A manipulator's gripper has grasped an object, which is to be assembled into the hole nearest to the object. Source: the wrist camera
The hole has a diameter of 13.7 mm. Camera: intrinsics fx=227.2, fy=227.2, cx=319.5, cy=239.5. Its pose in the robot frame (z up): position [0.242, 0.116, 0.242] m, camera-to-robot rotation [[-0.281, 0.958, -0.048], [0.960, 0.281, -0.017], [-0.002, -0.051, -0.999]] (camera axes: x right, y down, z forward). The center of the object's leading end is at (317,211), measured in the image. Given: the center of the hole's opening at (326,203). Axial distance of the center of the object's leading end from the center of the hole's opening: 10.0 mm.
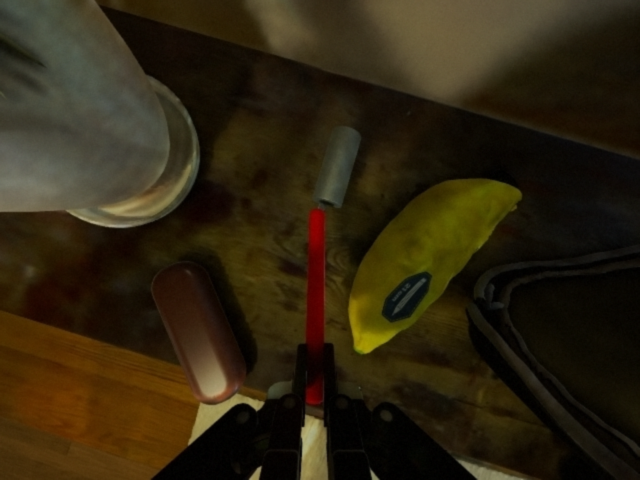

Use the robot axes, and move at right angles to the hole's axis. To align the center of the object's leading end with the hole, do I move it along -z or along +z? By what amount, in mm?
Can't tell exactly from this view: probably between 22.0 mm -z and 6.0 mm -z. I'd look again from closer, or from another side.
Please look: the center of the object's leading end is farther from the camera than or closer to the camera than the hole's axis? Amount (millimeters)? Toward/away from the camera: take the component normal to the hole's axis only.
Hard to tell from this view: probably between 15.0 mm closer and 1.0 mm farther. A closer look or another angle would help.
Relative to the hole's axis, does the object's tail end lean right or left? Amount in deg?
14° right
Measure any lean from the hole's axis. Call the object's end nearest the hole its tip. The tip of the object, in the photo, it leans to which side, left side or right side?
left
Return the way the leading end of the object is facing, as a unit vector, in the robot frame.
[-0.92, -0.26, -0.28]
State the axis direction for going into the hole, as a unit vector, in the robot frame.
[-1.00, 0.00, 0.00]
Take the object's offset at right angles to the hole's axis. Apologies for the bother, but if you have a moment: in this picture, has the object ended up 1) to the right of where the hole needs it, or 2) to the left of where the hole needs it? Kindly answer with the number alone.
2
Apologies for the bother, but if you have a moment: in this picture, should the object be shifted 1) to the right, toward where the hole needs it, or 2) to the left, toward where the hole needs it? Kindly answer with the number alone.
1
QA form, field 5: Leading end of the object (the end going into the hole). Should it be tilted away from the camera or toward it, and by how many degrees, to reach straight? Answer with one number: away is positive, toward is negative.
-18°
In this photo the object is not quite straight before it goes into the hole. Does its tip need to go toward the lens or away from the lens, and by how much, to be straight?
Toward the lens, 18°
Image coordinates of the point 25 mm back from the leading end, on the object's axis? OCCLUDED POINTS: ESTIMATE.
(316,241)
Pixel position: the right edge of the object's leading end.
(324,211)
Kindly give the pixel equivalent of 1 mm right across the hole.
1.2
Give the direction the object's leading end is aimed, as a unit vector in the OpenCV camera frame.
[0.01, -0.94, 0.33]
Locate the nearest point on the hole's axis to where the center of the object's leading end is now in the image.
(323,214)
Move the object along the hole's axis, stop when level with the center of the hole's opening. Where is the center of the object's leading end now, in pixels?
(320,198)
